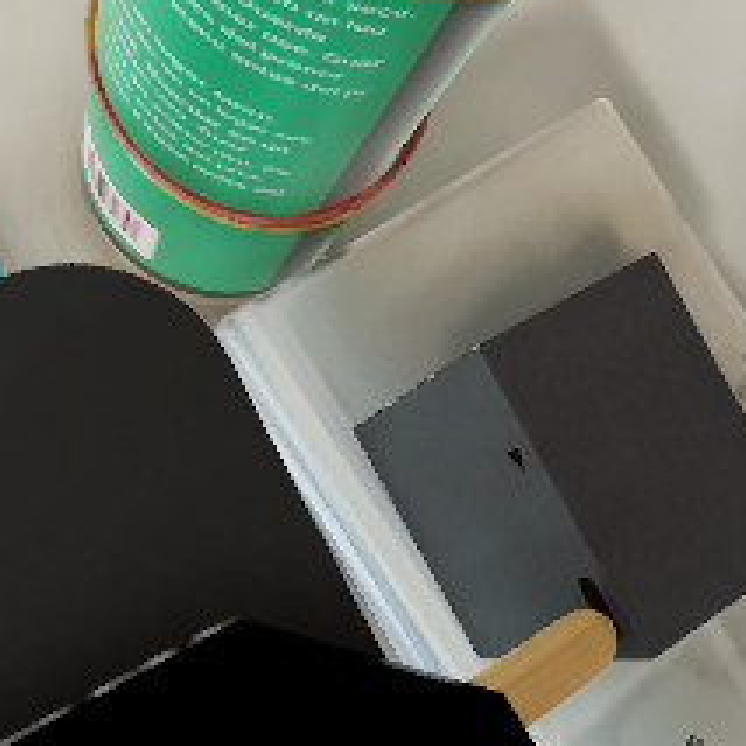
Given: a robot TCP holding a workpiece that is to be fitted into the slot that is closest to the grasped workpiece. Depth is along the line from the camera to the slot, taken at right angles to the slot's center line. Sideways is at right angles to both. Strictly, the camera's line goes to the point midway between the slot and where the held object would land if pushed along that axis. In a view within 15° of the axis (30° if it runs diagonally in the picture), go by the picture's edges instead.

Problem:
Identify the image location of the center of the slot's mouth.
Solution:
(600, 608)
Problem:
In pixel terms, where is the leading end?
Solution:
(609, 626)
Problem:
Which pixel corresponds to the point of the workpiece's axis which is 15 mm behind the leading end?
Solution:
(540, 674)
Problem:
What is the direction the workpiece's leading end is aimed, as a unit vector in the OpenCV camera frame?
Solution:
[0.78, -0.41, 0.47]
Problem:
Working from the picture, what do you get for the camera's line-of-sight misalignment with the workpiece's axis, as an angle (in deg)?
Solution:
55°
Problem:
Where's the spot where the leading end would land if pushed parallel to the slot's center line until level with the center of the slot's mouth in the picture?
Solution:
(624, 615)
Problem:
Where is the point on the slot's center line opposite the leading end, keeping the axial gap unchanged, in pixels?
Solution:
(585, 618)
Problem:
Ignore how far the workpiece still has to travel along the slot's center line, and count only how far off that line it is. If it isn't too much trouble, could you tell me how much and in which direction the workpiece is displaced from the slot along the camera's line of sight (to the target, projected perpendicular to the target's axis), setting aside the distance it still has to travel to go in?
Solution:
5.3 mm toward the camera
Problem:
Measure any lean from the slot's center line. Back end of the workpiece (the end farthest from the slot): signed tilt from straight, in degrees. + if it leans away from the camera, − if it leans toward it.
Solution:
-8°
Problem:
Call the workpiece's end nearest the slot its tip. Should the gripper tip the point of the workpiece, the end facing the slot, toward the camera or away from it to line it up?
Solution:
Toward the camera
